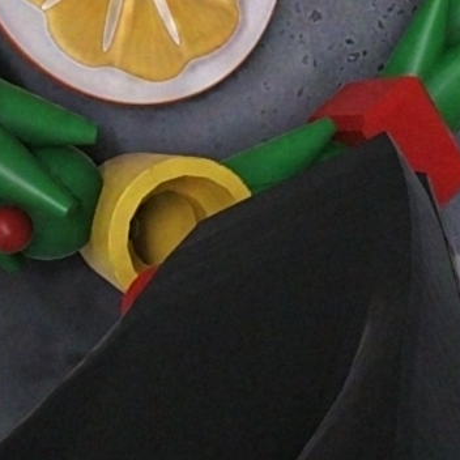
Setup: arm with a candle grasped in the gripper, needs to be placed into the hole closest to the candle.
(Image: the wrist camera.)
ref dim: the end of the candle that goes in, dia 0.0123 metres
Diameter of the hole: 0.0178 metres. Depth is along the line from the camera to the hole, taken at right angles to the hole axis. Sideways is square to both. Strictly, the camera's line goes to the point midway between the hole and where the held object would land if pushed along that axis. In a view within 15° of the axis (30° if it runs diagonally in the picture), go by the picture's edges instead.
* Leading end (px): [160, 308]
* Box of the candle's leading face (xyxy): [118, 264, 200, 351]
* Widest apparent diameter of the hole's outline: 126 px
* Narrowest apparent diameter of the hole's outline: 116 px
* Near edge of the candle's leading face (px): [123, 289]
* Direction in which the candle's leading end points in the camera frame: [-0.45, -0.02, 0.89]
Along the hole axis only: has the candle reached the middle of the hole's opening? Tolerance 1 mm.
No
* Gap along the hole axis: 5 mm
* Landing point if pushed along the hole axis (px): [149, 300]
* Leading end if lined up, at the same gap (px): [202, 243]
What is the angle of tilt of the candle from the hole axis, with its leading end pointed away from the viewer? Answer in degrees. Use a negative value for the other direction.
0
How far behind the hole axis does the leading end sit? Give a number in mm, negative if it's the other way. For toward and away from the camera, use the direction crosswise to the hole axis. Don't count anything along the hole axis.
-1
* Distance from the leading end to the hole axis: 11 mm
